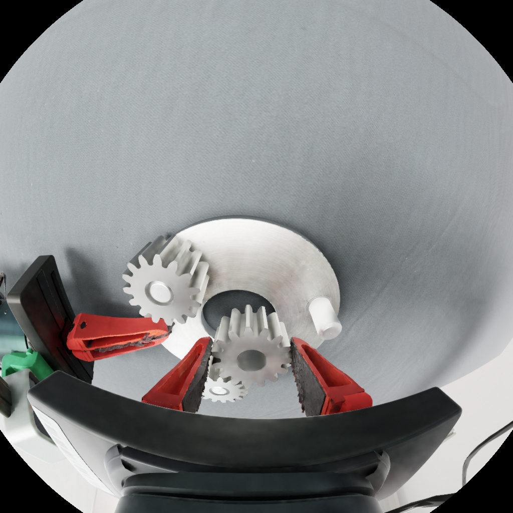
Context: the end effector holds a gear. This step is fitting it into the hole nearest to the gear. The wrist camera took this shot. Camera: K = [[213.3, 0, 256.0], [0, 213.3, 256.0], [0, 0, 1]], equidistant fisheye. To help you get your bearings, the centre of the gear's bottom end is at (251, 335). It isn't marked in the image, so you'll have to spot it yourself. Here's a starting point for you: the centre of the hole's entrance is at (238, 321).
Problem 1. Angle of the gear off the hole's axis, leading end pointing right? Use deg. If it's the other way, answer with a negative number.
1

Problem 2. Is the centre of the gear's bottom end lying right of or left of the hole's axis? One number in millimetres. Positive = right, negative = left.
8.1

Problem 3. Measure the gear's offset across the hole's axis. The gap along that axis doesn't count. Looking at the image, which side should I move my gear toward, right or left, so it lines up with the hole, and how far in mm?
Left, 8.1 mm

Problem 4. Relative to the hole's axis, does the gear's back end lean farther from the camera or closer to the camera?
Closer

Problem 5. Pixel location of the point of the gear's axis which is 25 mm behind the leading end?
(251, 360)

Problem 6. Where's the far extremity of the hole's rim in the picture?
(239, 345)

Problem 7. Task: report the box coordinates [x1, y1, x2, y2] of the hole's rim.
[200, 290, 277, 345]

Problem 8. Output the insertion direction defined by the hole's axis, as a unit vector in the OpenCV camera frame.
[-0.04, -0.44, 0.90]

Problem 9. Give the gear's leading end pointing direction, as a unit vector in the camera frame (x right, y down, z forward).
[-0.03, -0.21, 0.98]

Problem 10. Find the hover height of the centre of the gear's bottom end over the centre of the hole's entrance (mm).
12.8 mm

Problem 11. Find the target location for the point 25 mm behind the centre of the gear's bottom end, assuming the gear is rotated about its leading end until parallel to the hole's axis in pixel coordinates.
(252, 368)

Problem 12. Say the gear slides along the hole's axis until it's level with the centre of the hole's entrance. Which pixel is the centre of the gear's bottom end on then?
(250, 321)
